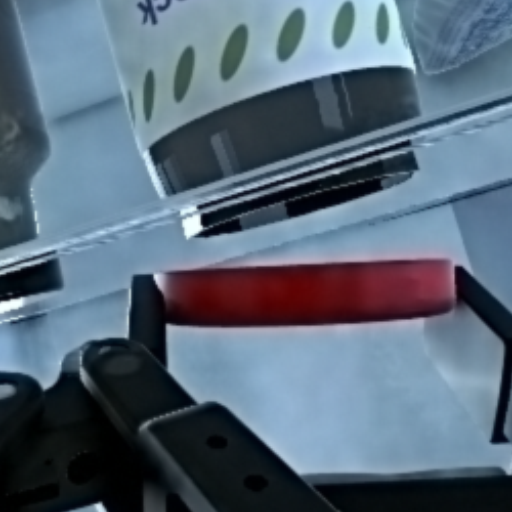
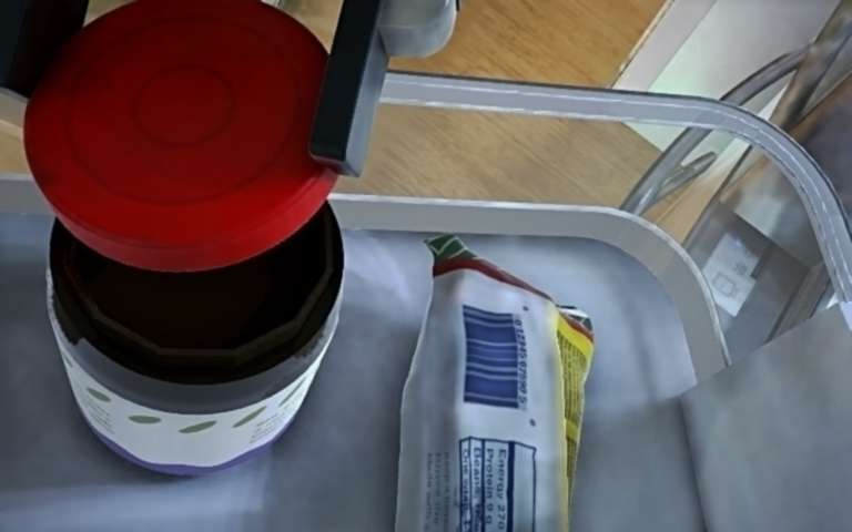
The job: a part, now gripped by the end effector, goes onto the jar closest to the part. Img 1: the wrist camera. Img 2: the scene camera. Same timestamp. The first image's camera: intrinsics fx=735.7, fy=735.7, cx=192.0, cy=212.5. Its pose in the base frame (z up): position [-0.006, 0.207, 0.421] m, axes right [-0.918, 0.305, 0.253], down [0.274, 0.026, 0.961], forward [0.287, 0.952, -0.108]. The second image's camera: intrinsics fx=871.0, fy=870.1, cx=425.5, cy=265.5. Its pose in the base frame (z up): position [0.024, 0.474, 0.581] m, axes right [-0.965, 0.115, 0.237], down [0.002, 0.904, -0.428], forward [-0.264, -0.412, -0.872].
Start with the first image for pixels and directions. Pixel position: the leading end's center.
(299, 265)
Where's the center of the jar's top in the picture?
(302, 208)
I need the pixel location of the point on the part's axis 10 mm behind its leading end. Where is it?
(301, 311)
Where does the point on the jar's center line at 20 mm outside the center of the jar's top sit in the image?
(324, 288)
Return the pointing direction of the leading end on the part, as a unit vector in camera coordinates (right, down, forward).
[-0.05, -1.00, 0.08]
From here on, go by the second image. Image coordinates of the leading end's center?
(195, 137)
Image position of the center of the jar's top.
(203, 233)
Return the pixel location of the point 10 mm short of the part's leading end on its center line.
(185, 108)
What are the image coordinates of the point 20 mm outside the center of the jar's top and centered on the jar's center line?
(205, 186)
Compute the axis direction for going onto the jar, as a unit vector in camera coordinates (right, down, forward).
[-0.24, 0.43, 0.87]
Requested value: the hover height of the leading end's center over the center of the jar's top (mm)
13 mm
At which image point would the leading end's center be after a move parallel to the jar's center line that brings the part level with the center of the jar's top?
(195, 169)
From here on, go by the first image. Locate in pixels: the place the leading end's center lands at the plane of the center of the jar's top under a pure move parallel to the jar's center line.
(283, 207)
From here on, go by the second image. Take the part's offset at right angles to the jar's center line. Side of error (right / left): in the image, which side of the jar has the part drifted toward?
Left
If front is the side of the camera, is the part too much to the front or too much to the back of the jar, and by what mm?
Too much to the back, 16 mm.
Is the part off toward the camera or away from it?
away
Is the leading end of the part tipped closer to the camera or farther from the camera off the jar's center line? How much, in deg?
closer, 2°
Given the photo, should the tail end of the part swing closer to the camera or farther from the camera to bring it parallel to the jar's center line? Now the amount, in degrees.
closer, 2°
